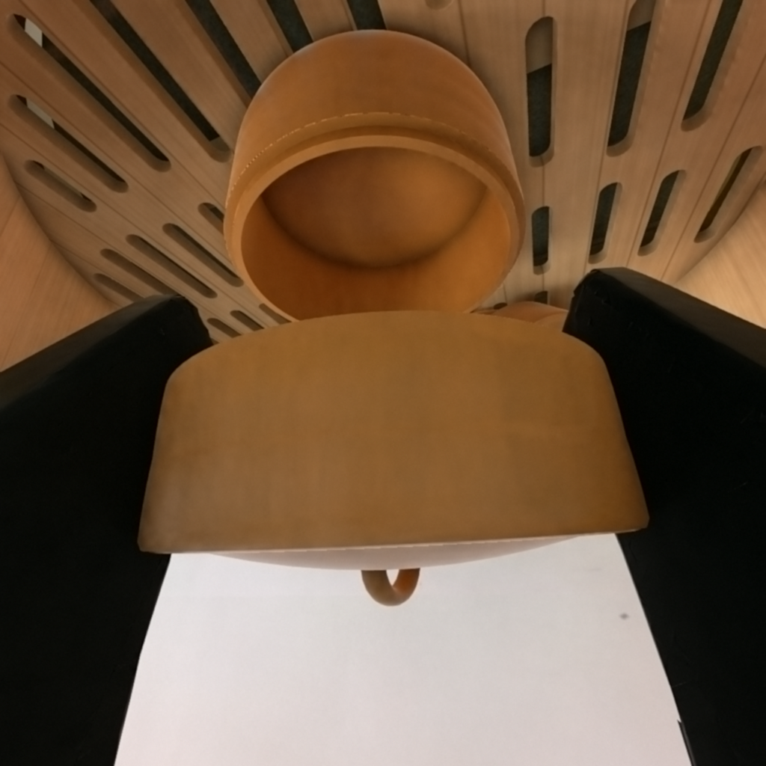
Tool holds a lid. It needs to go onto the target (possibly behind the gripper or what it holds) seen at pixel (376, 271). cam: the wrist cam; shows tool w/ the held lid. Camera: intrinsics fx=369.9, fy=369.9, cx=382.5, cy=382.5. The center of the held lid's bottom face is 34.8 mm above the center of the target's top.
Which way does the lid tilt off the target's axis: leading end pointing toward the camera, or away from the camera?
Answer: toward

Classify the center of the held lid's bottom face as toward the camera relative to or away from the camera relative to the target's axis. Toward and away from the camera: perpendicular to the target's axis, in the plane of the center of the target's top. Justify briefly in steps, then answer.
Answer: Leading end at (386, 415), target at (376, 271)
Gap along the axis ≈ 34.8 mm
Pushed straight on, it lands at (379, 245)
Its miss has a component of 25.3 px toward the camera
Scale that way ≈ 3.4 px/mm
Offset = 25.3 / 3.4 = 7.4 mm
Answer: toward

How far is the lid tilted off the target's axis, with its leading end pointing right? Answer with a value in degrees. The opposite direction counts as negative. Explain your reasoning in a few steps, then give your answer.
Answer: Leading end at (386, 415)
20 mm back along its center line: (393, 553)
If it were straight, that would be at (392, 553)
The difference has a component of 0.7 px right
At about 7.2 px/mm, that's 0.7 / 7.2 = 0.1 mm
Its back end leans asin(0.1 / 20) = 0° that way
Answer: 0
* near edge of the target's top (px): (370, 133)
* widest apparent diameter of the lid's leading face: 441 px
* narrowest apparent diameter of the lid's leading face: 142 px
